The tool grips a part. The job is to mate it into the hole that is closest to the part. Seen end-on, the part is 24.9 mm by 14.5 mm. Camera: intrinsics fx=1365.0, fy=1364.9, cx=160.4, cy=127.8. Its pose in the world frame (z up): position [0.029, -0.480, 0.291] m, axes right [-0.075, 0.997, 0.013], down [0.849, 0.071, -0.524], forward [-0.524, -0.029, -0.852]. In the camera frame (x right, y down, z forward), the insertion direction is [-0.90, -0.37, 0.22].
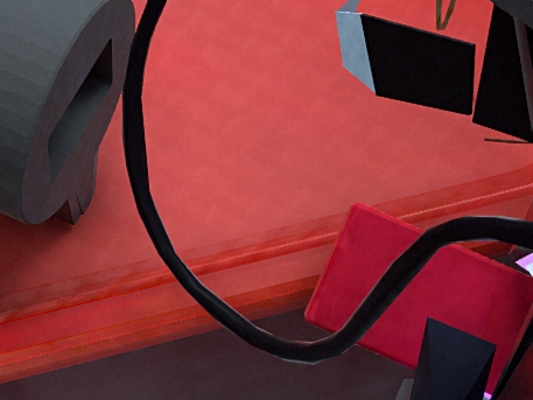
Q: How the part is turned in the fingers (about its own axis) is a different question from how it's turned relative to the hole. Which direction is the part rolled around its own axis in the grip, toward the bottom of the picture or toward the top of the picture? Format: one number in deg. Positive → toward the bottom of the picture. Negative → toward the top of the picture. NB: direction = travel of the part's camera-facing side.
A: 9
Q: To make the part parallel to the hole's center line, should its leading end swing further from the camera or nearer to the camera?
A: further
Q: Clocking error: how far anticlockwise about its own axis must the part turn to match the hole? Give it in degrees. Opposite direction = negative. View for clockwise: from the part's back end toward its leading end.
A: -28
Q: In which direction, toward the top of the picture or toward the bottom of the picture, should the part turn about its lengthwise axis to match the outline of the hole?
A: up
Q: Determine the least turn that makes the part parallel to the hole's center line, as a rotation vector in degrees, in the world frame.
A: [6, -2, -2]
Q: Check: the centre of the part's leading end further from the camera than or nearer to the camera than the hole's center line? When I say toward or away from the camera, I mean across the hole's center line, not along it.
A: further
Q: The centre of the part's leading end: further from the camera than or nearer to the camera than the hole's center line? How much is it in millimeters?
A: further, 3 mm
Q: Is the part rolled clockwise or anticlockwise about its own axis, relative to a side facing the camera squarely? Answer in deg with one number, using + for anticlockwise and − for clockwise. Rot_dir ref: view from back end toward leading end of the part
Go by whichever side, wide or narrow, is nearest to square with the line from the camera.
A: 0
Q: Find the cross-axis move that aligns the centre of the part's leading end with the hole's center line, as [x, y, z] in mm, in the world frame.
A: [-5.7, 2.2, 6.4]
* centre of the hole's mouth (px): (81, 110)
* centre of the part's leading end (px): (328, 260)
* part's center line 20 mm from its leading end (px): (424, 302)
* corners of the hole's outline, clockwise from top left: (111, 35), (112, 83), (51, 184), (47, 140)
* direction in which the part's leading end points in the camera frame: [-0.91, -0.39, 0.11]
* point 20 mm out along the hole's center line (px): (171, 147)
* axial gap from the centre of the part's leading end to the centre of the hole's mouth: 57 mm
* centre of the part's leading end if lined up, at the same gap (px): (344, 219)
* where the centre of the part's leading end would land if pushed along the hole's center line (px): (68, 149)
